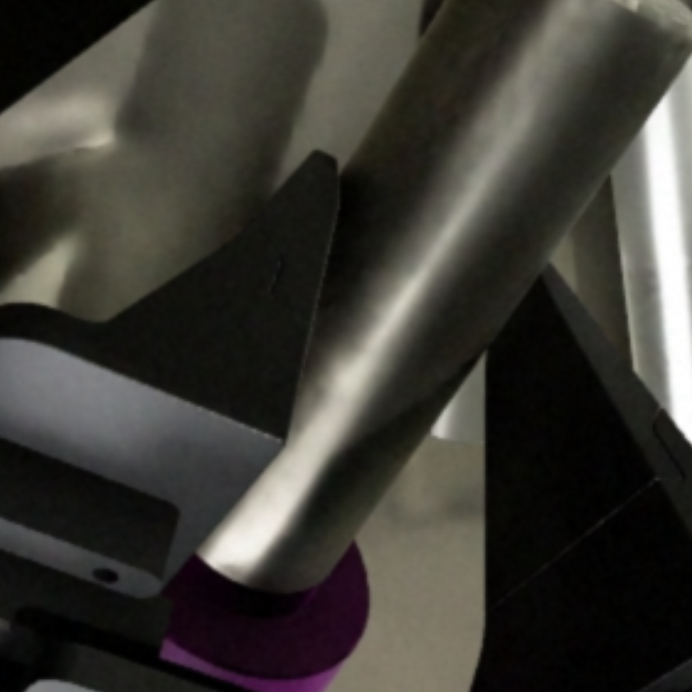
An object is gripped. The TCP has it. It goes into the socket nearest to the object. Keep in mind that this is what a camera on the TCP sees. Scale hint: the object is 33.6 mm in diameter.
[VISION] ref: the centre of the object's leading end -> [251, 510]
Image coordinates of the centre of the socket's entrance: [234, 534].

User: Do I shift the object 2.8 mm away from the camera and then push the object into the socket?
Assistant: Not yet. Tilt the object's back end 4° away from the camera, pivoting on its leading end. Then make that move, and slide it straight in.
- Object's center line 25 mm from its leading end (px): [319, 404]
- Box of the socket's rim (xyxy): [145, 460, 320, 619]

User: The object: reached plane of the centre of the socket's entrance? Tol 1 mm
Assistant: No
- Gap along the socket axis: 7.8 mm
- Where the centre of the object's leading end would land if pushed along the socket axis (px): [229, 543]
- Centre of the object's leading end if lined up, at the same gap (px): [255, 501]
